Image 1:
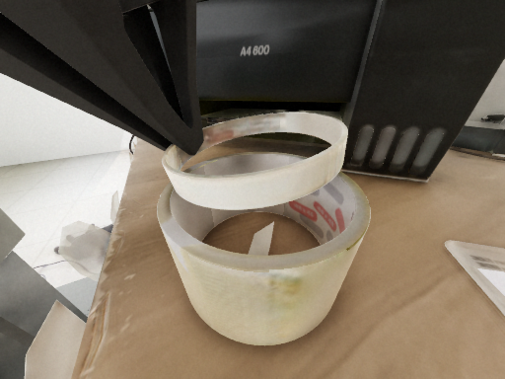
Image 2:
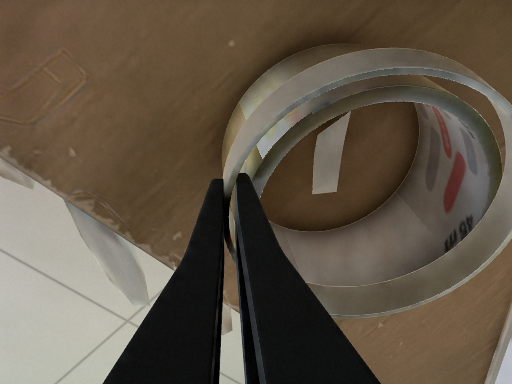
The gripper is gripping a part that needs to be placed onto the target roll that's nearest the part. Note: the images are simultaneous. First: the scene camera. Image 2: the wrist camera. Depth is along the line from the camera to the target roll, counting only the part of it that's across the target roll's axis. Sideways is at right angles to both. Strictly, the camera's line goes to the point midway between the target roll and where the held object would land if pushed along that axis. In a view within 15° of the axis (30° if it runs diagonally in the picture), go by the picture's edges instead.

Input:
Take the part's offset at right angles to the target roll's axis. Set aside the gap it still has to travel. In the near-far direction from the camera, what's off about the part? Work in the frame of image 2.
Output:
It's too near the camera.
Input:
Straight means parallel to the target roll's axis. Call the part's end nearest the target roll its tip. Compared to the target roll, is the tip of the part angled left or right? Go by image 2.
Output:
Right.
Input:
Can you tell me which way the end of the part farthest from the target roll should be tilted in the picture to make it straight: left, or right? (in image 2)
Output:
Right
